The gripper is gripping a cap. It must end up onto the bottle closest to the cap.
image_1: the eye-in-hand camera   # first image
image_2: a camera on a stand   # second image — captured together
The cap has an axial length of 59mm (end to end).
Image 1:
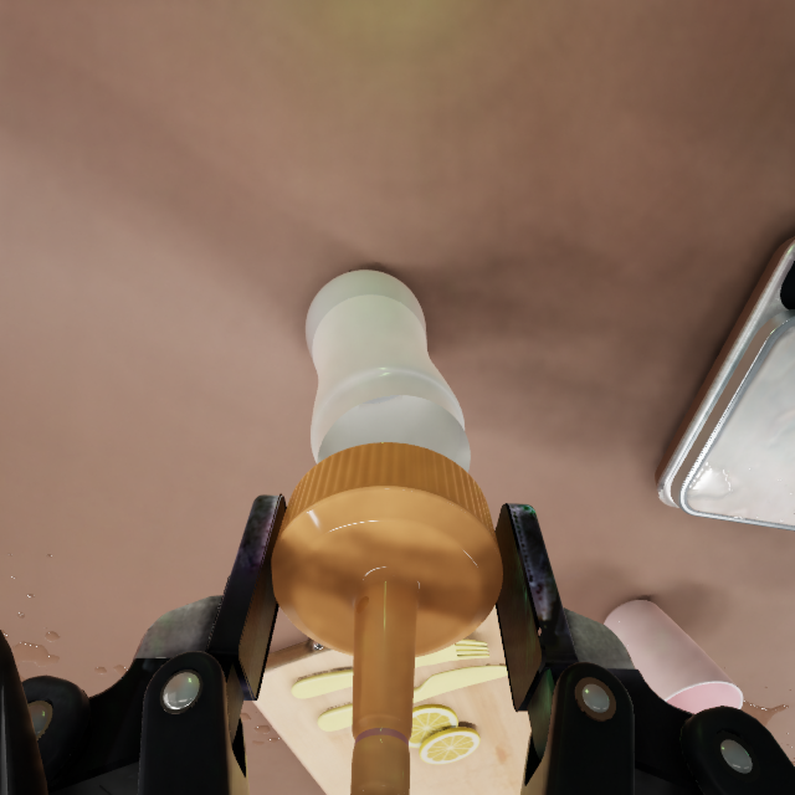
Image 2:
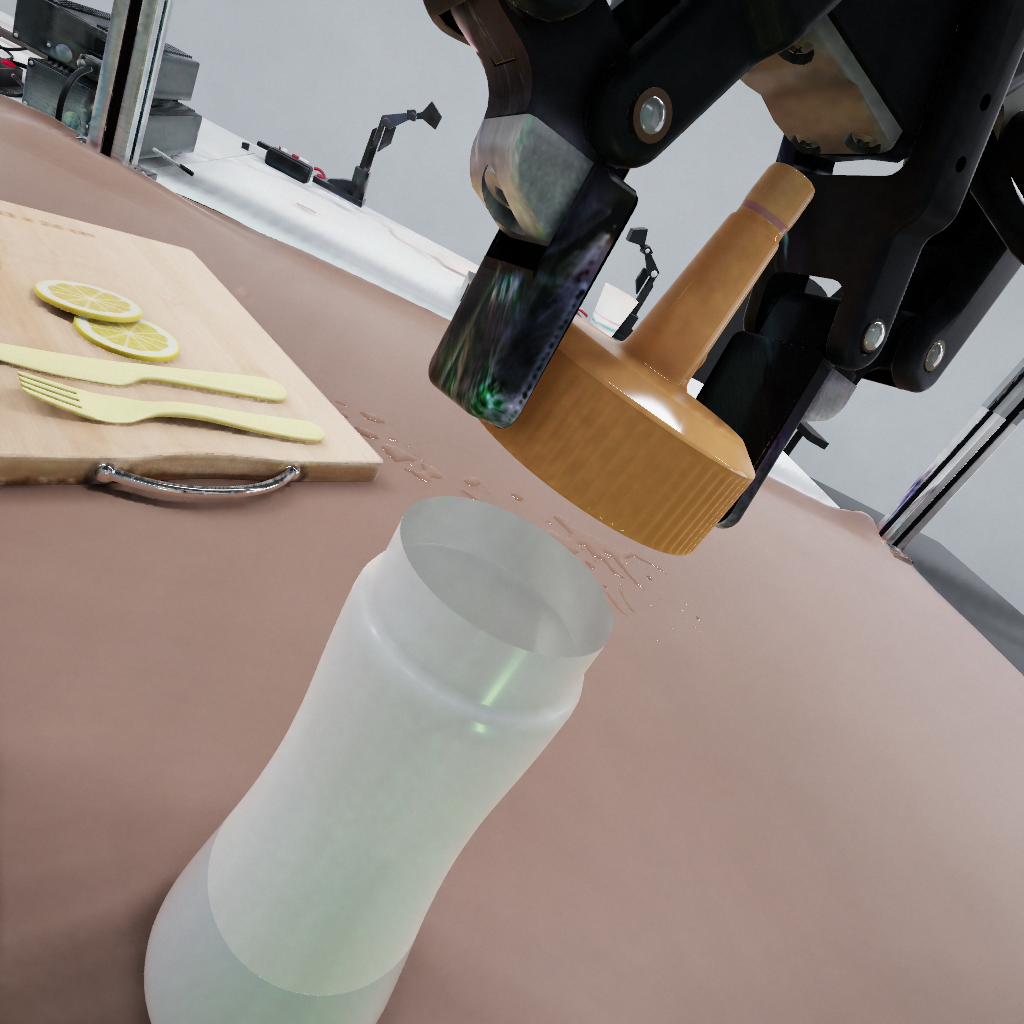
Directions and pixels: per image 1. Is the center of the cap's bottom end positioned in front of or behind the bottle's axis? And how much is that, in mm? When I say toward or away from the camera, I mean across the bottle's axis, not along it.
3.2 mm behind

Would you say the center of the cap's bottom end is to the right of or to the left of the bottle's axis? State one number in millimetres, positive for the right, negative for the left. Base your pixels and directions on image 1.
-5.2

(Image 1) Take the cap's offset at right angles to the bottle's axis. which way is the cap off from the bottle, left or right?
left

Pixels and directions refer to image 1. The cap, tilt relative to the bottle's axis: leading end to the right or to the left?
Right

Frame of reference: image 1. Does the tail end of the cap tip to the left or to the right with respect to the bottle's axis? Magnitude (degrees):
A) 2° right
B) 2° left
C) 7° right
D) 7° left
D
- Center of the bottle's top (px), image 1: (390, 443)
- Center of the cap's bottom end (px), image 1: (388, 529)
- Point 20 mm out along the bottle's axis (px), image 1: (397, 477)
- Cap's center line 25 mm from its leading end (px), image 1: (385, 609)
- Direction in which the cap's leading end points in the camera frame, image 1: [0.00, -0.42, 0.91]
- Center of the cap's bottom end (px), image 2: (580, 463)
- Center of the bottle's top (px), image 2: (481, 616)
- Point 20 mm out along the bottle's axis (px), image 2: (526, 543)
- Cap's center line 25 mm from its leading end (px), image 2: (662, 353)
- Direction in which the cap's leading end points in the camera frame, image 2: [-0.55, 0.76, 0.33]
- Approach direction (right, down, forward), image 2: [-0.46, 0.78, 0.42]
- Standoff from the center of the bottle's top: 37.7 mm
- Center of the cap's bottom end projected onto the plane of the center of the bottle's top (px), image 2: (492, 605)
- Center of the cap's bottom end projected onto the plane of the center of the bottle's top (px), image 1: (376, 454)

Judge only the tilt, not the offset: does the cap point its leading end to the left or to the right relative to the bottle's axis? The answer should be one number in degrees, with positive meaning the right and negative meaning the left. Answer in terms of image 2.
-5

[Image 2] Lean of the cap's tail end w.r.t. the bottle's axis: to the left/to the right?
Right
